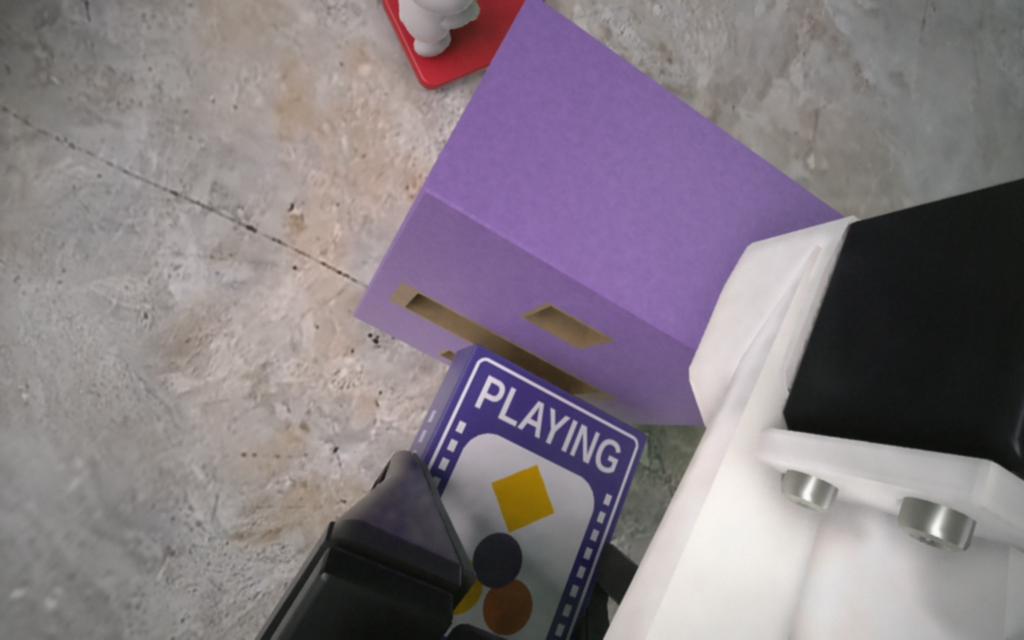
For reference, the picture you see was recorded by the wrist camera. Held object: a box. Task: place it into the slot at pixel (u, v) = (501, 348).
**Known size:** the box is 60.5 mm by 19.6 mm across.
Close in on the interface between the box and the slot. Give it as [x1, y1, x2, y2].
[230, 20, 850, 640]
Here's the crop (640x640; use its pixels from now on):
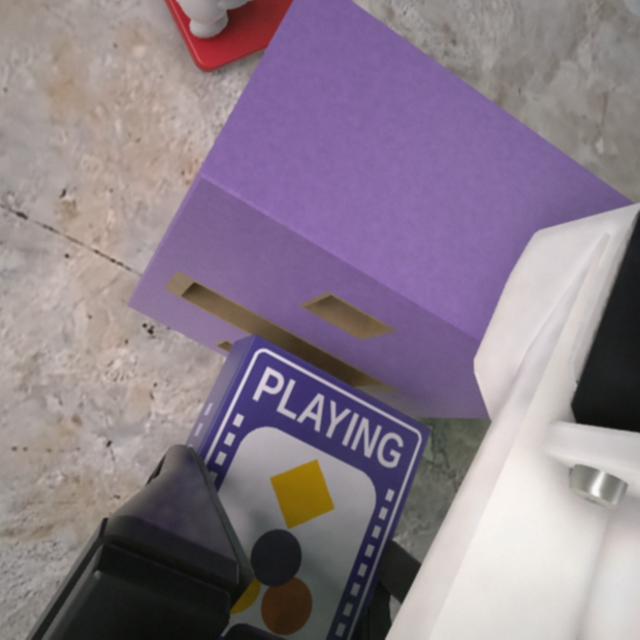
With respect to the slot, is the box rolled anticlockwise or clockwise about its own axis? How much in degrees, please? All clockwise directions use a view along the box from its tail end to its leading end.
clockwise, 1°
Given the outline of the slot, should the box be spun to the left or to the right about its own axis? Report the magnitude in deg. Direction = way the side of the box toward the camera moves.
left, 1°
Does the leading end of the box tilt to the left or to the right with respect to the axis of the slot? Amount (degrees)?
0°
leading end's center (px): [333, 384]
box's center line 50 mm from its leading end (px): [262, 552]
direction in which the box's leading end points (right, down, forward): [0.40, -0.87, 0.30]
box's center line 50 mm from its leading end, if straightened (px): [262, 552]
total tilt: 0°
